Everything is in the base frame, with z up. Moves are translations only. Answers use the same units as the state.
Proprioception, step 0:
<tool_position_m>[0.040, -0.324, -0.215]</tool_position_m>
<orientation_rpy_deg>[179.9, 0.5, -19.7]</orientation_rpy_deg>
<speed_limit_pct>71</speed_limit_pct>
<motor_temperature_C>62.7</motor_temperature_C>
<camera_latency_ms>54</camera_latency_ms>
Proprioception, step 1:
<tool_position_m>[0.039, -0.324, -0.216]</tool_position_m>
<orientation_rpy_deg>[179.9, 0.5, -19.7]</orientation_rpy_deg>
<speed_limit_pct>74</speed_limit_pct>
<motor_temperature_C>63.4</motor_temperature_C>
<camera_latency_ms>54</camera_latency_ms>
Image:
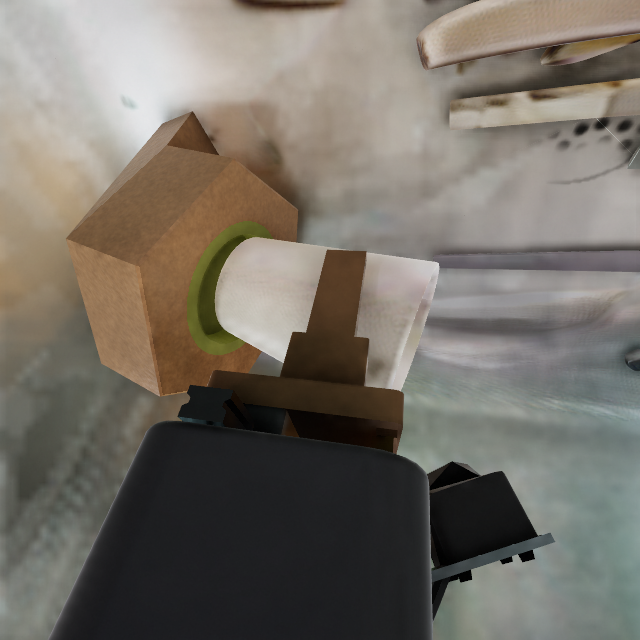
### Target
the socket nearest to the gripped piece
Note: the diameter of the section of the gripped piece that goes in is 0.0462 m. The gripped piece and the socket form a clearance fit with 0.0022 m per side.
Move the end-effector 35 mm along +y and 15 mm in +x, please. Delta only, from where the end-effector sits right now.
[0.015, 0.035, 0.000]
